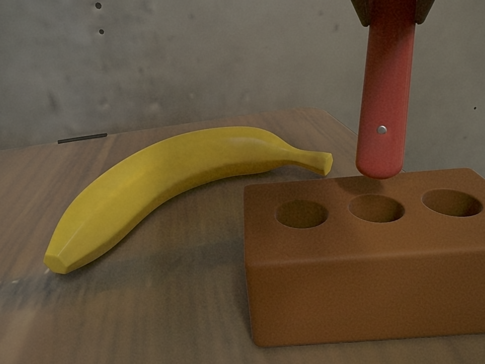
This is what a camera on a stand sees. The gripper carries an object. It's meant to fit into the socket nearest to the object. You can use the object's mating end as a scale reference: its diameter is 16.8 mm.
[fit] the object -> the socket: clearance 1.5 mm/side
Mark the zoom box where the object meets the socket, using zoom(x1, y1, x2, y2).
zoom(205, 0, 485, 280)
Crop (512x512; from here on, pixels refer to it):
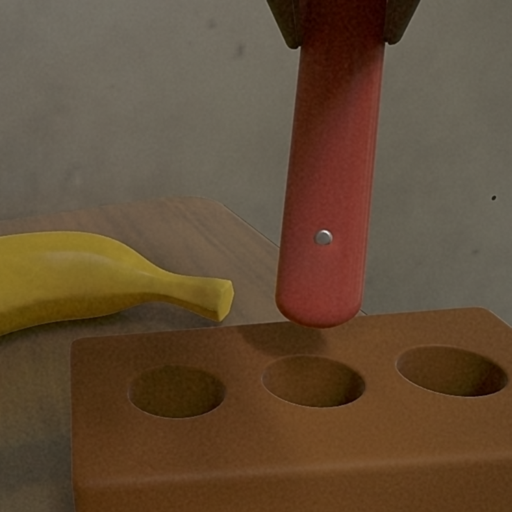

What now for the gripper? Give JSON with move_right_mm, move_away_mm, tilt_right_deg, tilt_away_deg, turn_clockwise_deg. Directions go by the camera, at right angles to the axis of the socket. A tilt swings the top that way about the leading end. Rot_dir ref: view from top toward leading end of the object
{"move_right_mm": 0.3, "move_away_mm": -4.7, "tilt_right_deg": -1, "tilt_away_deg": -19, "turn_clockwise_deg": 0}
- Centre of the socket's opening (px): [311, 379]
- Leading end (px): [314, 327]
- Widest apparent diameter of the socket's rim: 103 px
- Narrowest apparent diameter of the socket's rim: 51 px
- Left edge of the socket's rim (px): [261, 374]
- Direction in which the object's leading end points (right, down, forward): [-0.03, 0.98, 0.17]
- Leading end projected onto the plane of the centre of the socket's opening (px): [311, 367]
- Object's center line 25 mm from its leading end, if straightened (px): [324, 208]
